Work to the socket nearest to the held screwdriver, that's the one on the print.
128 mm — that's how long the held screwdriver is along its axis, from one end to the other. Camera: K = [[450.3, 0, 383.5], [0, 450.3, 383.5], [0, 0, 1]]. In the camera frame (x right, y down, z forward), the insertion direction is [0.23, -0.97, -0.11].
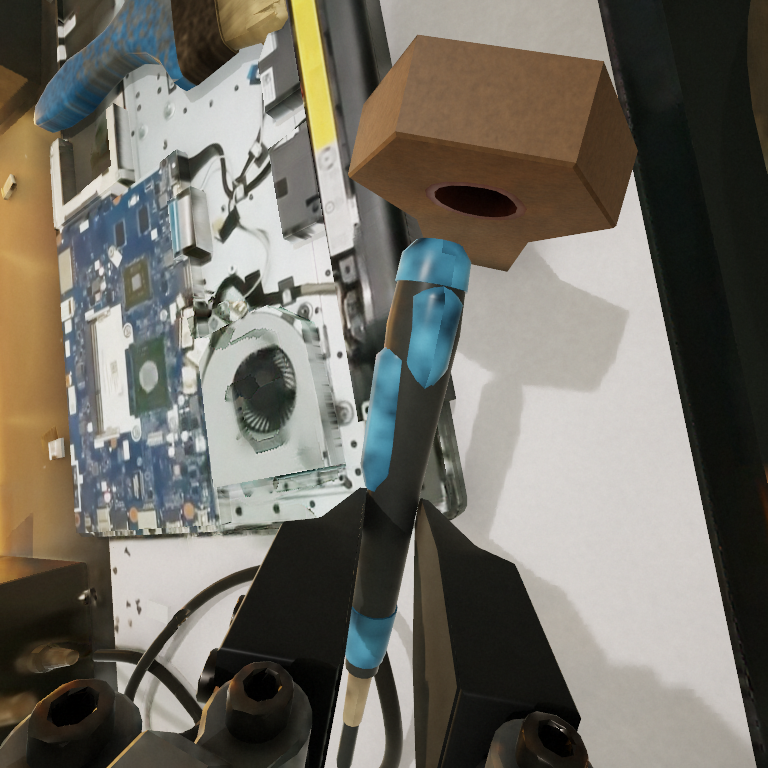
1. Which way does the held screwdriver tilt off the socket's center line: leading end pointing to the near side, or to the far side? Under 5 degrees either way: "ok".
ok

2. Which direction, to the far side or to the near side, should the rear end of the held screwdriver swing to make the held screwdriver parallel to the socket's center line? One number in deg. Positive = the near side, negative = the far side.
+1

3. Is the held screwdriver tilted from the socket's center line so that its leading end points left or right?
Left

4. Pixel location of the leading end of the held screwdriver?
x=439, y=244

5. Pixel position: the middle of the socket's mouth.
x=475, y=202

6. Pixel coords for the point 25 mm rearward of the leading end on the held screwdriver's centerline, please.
x=417, y=361

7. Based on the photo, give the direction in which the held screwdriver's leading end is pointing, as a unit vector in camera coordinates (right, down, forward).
[0.17, -0.98, -0.12]

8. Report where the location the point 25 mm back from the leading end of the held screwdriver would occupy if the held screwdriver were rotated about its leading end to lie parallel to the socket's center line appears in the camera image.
x=410, y=360

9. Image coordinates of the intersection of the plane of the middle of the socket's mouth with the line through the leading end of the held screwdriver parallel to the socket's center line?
x=451, y=196
